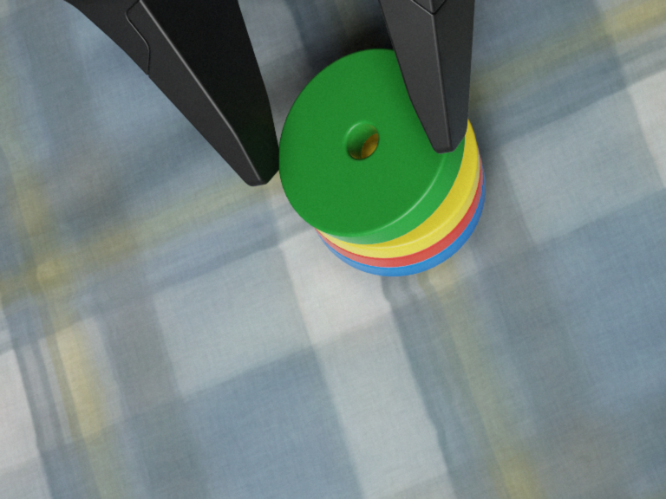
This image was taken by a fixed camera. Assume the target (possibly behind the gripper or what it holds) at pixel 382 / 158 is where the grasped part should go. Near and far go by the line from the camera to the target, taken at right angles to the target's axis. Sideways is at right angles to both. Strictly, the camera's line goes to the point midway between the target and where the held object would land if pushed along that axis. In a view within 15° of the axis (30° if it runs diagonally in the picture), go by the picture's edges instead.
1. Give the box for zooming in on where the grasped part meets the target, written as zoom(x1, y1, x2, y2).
zoom(230, 10, 550, 330)
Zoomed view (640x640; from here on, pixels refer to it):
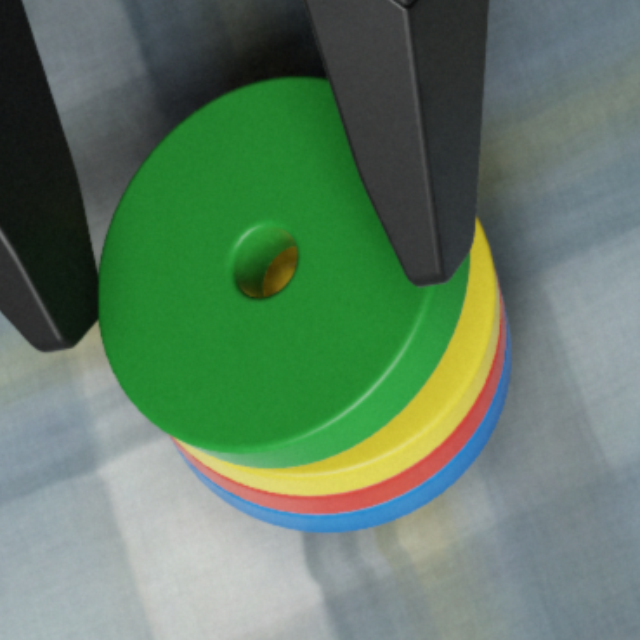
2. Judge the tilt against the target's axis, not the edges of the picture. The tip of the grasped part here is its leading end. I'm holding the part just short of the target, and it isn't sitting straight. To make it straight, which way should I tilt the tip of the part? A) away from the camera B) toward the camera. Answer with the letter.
A
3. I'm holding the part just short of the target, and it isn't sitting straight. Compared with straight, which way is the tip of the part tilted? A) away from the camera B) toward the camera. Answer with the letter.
B
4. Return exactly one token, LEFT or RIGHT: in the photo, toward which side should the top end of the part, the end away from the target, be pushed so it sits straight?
RIGHT
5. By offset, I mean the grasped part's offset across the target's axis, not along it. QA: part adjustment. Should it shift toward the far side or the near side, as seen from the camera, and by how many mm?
Far side, 2.6 mm
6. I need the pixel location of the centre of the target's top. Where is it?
(306, 296)
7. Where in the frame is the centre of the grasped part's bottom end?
(297, 281)
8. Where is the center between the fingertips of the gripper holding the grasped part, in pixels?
(271, 298)
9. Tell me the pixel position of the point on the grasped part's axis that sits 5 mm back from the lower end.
(275, 268)
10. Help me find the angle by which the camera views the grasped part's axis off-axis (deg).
34°
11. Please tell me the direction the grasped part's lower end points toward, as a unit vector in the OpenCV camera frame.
[0.50, 0.25, 0.83]
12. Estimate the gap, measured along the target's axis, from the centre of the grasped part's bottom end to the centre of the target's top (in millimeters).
12.2 mm
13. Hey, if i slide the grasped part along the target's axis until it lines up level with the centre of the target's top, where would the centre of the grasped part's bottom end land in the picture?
(311, 317)
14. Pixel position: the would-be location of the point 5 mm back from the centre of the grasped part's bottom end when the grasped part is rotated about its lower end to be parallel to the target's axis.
(291, 266)
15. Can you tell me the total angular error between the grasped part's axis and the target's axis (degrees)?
21°
